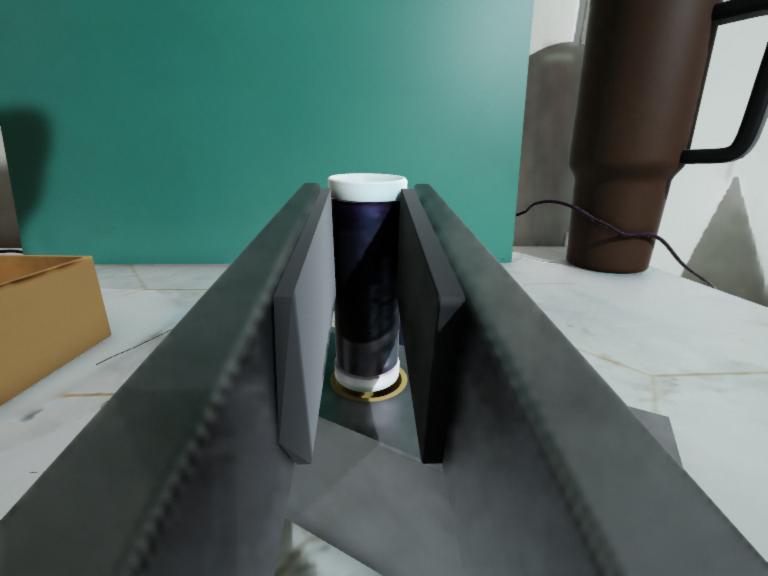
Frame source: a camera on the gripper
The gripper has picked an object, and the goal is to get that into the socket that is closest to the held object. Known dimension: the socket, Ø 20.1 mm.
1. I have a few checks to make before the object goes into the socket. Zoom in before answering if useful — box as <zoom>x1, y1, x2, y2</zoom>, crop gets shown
<zoom>190, 140, 500, 450</zoom>
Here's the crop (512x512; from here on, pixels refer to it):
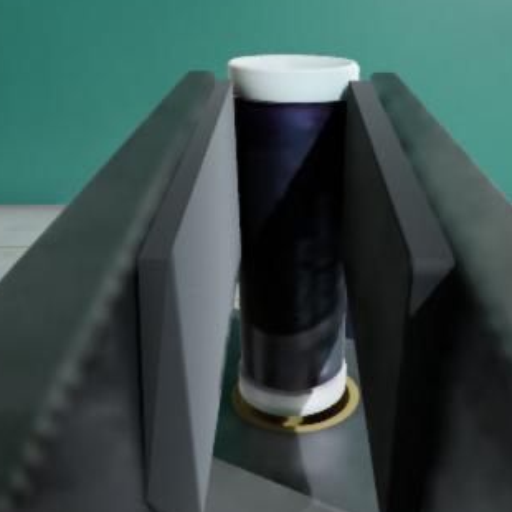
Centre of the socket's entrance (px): (295, 393)
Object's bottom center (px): (292, 384)
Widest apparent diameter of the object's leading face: 106 px
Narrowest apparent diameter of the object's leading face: 63 px
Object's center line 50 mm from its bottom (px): (293, 110)
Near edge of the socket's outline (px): (295, 426)
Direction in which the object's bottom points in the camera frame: [-0.02, 0.92, 0.39]
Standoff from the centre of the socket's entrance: 2.0 mm
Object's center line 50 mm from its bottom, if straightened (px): (292, 107)
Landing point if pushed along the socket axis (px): (292, 393)
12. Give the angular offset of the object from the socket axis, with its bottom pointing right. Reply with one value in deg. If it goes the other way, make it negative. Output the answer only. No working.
0
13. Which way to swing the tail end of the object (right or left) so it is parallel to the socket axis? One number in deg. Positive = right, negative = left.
0
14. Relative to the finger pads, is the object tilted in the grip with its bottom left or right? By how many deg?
0°
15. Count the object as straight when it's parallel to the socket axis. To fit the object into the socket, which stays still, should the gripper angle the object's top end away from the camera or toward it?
Angle the top end 4 degrees away from the camera.
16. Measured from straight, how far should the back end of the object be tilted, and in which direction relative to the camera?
4°, away from the camera
